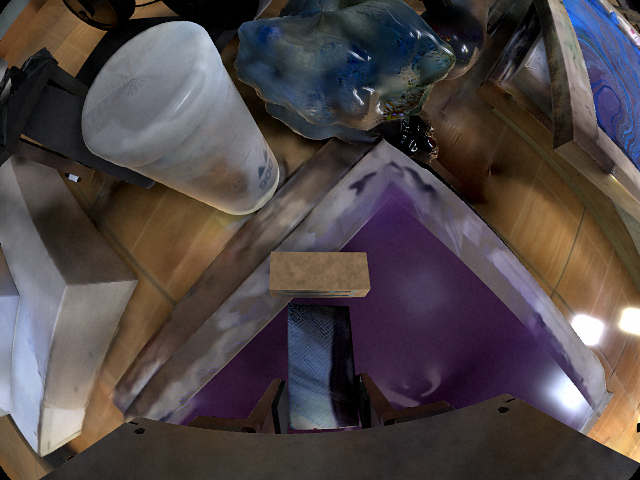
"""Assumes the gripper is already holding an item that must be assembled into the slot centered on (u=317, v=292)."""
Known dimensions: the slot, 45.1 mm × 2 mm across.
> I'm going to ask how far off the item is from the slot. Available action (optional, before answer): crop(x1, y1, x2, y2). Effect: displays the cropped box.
crop(220, 240, 410, 430)
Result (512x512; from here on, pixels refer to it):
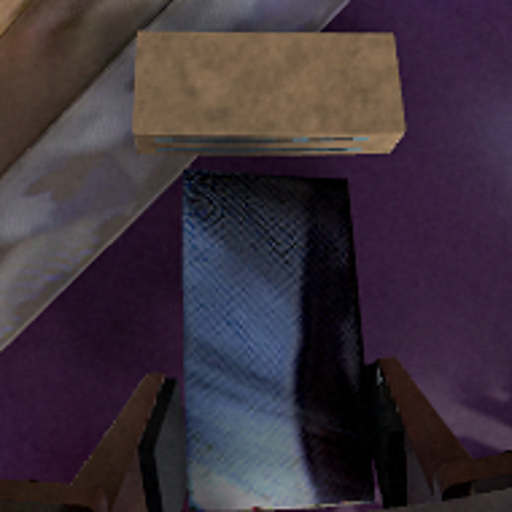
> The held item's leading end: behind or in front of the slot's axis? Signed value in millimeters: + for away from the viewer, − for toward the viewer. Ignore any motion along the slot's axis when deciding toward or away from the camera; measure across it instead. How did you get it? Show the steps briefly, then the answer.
Leading end at (266, 173), slot at (263, 140)
Gap along the axis ≈ 3.3 mm
Pushed straight in, it lands at (265, 161)
Its miss has a component of 21.2 px away from the viewer
Scale that way ≈ 1.24 px/mm
Offset = 21.2 / 1.24 = 17.1 mm
=> 17.1
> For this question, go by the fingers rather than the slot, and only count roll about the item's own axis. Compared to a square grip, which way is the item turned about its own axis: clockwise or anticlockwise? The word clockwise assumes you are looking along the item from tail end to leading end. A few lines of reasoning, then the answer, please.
Across its leading end, its midline runs from (182, 169) to (347, 175)
Square in the fingers, that would run from (183, 177) to (349, 167)
So it's rolled about 11° clockwise
=> clockwise
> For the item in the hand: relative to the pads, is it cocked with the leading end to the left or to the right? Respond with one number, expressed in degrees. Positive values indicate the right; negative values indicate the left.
1
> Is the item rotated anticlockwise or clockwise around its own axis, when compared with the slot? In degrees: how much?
clockwise, 4°
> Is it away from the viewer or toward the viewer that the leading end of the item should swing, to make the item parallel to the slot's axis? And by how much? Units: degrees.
toward, 14°
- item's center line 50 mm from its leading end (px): (275, 354)
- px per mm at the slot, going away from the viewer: 1.4
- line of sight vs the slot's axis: 71°
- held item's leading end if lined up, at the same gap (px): (263, 153)
